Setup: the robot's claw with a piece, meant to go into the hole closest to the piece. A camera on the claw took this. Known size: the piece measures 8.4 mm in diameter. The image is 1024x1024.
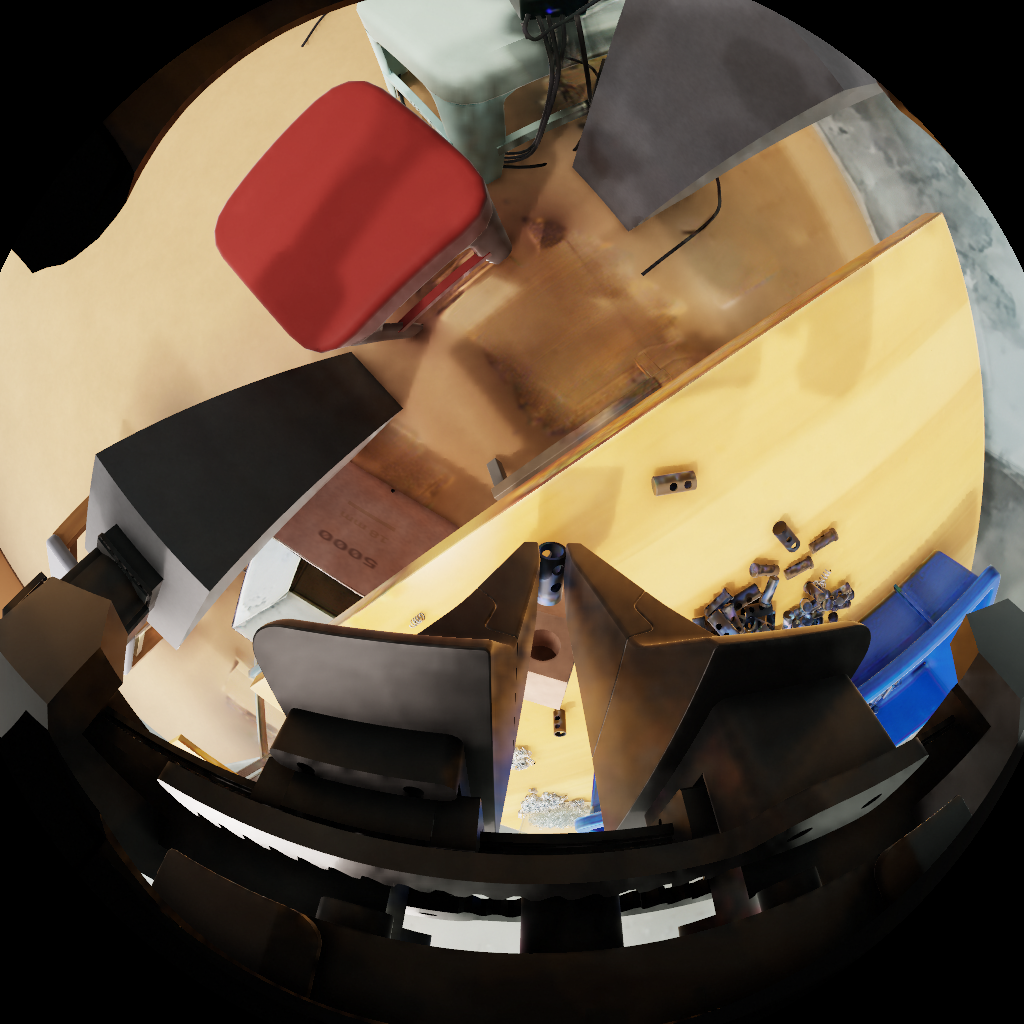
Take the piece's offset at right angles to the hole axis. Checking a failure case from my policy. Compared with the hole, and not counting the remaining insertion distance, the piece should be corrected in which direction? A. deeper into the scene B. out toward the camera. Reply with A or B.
B
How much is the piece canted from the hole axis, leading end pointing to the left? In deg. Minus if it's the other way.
-0.9
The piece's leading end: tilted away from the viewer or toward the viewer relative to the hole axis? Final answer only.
toward
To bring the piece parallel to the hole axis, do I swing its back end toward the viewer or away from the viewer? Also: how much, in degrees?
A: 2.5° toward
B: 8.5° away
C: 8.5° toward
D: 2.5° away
C
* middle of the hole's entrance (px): (542, 644)
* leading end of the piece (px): (547, 597)
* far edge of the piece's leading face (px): (548, 587)
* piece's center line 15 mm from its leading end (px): (551, 559)
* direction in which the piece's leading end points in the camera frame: [-0.01, 0.85, 0.53]
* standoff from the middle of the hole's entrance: 14 mm
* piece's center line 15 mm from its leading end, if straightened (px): (551, 564)
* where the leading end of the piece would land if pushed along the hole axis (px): (544, 622)
